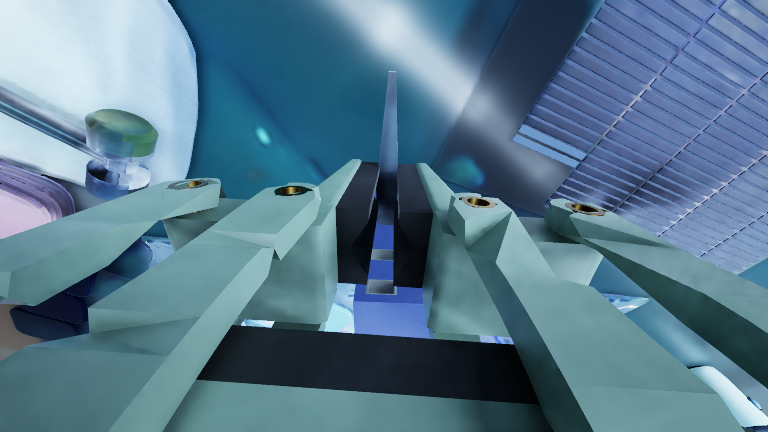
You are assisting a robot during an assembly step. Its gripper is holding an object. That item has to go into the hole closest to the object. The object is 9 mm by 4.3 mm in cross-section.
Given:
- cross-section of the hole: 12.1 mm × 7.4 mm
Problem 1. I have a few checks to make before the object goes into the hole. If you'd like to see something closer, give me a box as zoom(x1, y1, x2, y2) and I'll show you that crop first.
zoom(290, 140, 440, 290)
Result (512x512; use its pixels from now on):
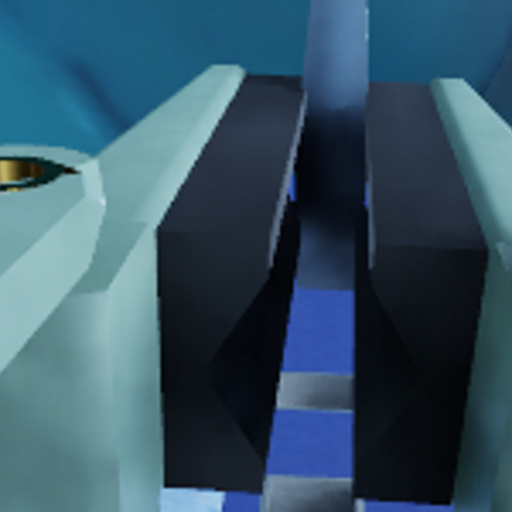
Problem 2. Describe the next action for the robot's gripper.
Swing the object's tail end 5° away from the camera, pivoting on its leading end. Shift the object 2.2 mm away from the camera. Then slide it straight in.
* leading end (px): (326, 280)
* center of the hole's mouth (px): (315, 391)
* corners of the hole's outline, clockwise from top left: (278, 373), (353, 376), (354, 409), (275, 406)
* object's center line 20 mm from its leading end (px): (331, 157)
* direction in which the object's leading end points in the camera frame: [-0.03, 0.78, 0.63]
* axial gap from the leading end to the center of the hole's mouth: 22.8 mm
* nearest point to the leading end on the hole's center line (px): (321, 271)
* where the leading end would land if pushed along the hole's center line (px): (319, 401)
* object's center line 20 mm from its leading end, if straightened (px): (333, 150)
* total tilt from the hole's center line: 5°
